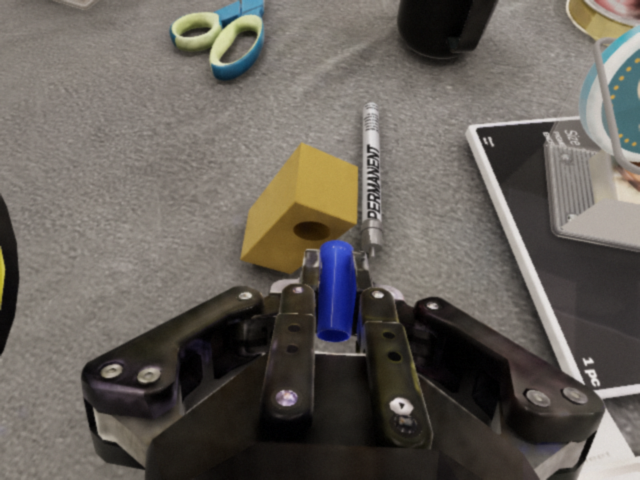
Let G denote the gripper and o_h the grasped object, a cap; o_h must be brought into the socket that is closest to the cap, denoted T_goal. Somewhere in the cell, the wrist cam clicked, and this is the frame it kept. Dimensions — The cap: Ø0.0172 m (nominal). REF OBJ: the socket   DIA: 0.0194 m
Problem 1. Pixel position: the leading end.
(336, 249)

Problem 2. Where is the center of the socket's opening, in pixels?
(312, 231)

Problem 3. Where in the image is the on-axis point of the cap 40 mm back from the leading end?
(333, 324)

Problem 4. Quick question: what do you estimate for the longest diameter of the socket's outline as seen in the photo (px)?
38 px

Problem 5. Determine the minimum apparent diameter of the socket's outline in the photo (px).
19 px

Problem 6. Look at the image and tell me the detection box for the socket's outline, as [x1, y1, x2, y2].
[293, 221, 331, 240]

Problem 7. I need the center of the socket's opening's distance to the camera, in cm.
20.2 cm

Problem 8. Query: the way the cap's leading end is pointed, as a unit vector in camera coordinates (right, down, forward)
[0.06, -0.81, 0.58]

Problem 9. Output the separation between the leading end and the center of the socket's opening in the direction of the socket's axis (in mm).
9.6 mm

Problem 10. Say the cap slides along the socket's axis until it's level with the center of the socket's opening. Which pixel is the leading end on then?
(337, 232)

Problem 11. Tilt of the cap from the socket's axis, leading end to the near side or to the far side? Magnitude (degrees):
Far side, 6 degrees

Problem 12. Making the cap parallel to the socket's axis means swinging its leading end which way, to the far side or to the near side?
Near side

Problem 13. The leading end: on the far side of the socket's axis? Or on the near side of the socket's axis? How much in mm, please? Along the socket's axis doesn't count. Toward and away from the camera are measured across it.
Near side, 0.3 mm
